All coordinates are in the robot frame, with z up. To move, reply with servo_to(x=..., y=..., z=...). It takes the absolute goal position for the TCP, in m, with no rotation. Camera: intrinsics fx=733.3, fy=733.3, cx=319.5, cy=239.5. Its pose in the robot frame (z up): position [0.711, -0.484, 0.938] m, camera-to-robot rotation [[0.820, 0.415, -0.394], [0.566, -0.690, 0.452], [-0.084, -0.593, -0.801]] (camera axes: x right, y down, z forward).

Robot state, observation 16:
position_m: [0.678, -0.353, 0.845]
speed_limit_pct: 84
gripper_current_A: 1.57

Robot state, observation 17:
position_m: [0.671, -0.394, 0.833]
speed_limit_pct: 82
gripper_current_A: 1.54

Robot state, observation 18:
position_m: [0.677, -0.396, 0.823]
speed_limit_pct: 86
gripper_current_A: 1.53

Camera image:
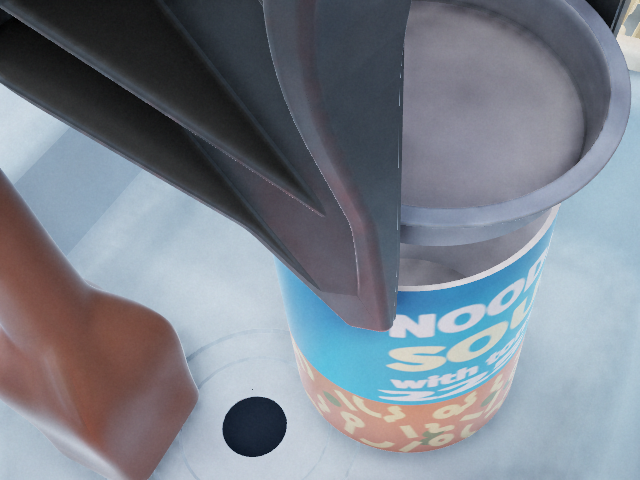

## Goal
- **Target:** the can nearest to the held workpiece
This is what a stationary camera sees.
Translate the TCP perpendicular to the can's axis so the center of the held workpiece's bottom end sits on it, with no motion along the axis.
servo_to(x=0.674, y=-0.396, z=0.823)
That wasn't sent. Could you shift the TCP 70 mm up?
servo_to(x=0.677, y=-0.396, z=0.893)
